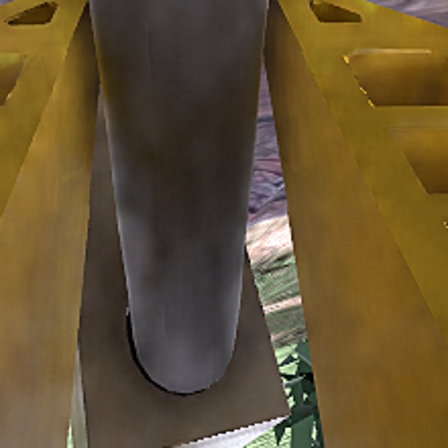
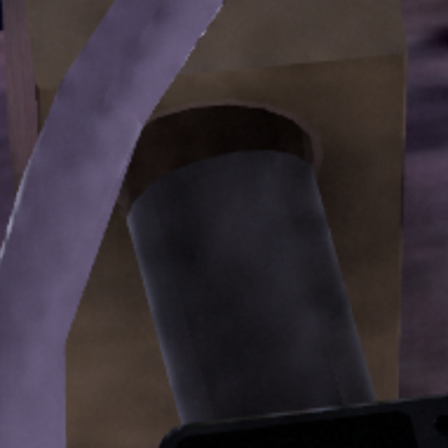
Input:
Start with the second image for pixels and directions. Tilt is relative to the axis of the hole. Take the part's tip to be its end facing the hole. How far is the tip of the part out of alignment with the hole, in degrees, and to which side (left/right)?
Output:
6.9 degrees, left
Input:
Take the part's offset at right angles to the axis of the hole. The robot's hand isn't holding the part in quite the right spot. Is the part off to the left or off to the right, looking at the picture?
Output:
It's off to the right.
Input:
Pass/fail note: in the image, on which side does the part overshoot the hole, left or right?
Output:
Right
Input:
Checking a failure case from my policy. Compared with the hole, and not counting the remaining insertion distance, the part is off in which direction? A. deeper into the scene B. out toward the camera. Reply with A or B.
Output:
B
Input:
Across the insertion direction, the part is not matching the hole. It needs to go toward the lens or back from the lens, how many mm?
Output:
Back from the lens, 1.5 mm.
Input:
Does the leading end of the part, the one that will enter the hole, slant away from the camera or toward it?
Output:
toward
